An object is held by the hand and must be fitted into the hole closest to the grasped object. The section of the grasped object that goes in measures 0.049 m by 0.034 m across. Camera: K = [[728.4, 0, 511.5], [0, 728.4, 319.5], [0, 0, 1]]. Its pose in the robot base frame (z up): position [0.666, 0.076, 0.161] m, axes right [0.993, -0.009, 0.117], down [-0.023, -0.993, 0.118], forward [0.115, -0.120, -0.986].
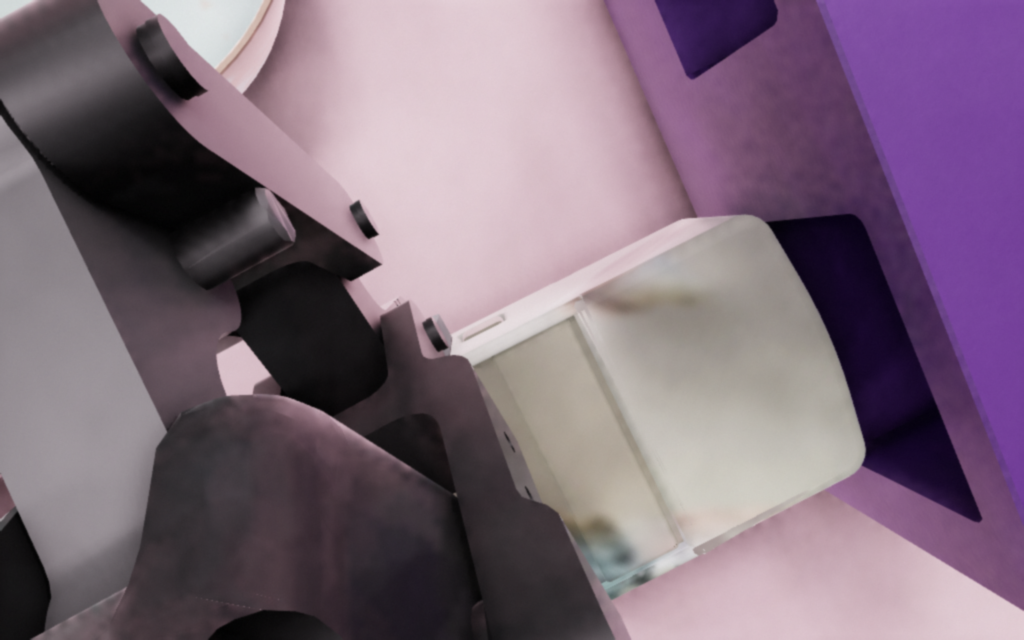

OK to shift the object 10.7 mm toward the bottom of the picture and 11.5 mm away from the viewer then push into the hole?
Not yet. That move goes the wrong way. Tilt the object's rear end 2 degrees toward the viewer, pivoting on its leading end. Shift the object 10.7 mm toward the bottom of the picture and 11.5 mm toward the viewer. Then slide it straight in.
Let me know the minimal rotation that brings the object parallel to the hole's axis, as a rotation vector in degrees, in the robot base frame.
[-1, 2, -1]
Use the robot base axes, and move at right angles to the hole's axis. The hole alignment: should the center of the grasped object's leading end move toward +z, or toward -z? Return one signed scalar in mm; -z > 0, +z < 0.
-14.6
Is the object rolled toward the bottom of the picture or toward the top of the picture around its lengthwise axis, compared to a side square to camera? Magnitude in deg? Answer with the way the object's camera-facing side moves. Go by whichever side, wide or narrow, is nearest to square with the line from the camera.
Down, 18 degrees
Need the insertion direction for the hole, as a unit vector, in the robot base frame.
[0.91, 0.42, 0.00]
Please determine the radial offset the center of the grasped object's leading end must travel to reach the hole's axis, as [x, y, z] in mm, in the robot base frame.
[2.5, -5.3, 14.6]
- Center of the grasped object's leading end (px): x=786, y=321
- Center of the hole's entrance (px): x=853, y=357
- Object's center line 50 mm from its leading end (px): x=549, y=442
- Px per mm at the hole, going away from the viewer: 2.6
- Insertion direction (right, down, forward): [0.90, -0.44, 0.05]
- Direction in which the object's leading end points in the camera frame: [0.89, -0.45, 0.02]
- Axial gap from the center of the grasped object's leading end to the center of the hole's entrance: 2.2 mm
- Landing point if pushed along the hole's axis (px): x=797, y=316
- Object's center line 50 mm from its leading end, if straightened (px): x=548, y=440
